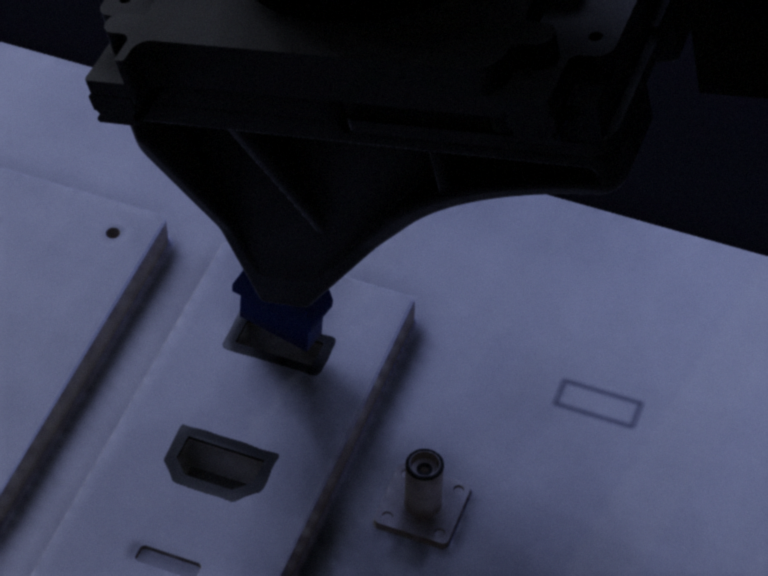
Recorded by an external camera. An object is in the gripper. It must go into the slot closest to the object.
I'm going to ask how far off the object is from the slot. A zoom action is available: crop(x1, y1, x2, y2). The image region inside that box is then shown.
crop(180, 250, 340, 410)
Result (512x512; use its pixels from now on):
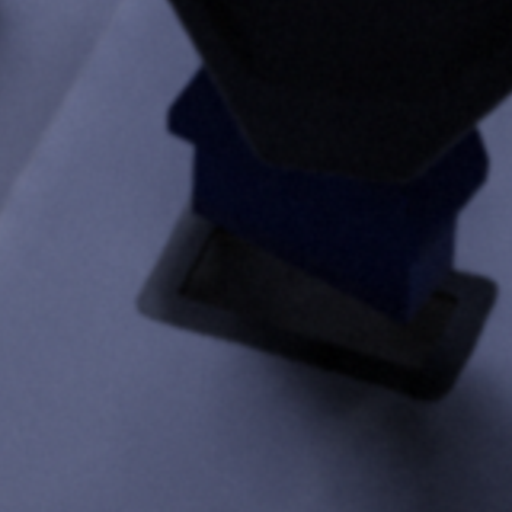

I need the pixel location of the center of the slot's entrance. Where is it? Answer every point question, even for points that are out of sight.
[318, 296]

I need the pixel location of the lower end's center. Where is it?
[322, 239]

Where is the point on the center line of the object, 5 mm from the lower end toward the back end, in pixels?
[324, 195]

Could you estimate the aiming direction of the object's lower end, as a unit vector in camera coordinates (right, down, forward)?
[-0.08, 0.64, 0.77]

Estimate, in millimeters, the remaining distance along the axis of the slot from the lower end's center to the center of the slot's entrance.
7.1 mm

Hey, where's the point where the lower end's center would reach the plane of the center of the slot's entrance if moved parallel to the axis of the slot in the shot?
[324, 301]

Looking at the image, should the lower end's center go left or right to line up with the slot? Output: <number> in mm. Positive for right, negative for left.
-0.4

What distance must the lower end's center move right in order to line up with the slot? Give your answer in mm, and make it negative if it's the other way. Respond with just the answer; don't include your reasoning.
-0.4

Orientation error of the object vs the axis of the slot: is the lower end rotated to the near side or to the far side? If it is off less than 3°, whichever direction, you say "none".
none

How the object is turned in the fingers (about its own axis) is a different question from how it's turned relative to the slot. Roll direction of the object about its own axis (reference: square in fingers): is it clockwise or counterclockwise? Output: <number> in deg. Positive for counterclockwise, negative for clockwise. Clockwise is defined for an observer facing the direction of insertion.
-10

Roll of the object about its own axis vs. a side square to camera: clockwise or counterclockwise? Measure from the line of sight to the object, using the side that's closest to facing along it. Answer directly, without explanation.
clockwise

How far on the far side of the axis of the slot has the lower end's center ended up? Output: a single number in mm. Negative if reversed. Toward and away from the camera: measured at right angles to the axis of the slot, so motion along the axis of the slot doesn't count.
-0.5

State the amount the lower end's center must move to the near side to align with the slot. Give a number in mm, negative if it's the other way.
-0.5

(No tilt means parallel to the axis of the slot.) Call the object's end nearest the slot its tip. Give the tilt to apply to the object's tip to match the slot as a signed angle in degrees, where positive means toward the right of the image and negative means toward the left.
+4°

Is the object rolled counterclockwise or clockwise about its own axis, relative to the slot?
clockwise
